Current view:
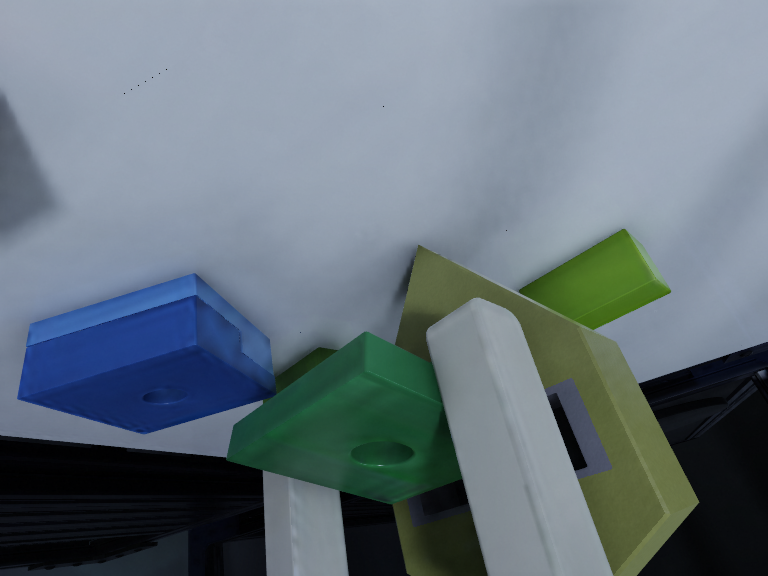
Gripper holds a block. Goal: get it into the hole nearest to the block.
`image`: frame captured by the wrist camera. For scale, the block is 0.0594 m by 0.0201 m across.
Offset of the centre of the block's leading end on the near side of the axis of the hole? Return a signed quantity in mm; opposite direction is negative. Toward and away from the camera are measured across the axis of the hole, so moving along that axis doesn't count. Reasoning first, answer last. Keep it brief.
Leading end at [454, 447], hole at [485, 459]
Gap along the axis ≈ 12.2 mm
Pushed straight in, it lands at [476, 447]
Its miss has a component of 8.1 px to the far side
Scale that way ≈ 2.64 px/mm
Offset = 8.1 / 2.64 = 3.1 mm
=> -3.1
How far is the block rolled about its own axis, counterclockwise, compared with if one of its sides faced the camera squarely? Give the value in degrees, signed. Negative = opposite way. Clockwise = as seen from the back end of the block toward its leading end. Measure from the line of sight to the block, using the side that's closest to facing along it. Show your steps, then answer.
Across its leading end, its midline runs from [451, 417] to [458, 480]
Square to the camera, that would run from [464, 416] to [444, 480]
So it's rolled about 33° counterclockwise
=> 33
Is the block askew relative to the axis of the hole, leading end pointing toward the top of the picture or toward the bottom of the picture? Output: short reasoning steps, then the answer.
Leading end at [454, 447]
50 mm back along its center line: [322, 397]
If it were straight, that would be at [330, 450]
The difference has a component of 55.4 px toward the top of the picture
At about 4.23 px/mm, that's 55.4 / 4.23 = 13.1 mm
Its back end leans asin(13.1 / 50) = 15° that way, so its leading end points toward the bottom of the picture
=> Down
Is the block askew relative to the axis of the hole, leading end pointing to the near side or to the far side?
Near side
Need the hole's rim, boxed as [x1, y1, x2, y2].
[409, 392, 587, 516]
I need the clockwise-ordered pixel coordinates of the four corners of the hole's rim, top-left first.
[409, 453], [556, 392], [587, 467], [424, 516]
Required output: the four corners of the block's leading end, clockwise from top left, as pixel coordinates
[390, 446], [527, 381], [544, 449], [391, 505]
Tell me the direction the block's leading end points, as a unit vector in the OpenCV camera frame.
[0.75, 0.43, 0.50]
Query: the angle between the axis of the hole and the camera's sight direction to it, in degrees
32°
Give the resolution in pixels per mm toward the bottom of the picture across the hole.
3.3
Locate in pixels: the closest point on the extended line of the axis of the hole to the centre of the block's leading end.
[464, 460]
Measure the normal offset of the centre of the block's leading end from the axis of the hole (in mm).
4.9 mm
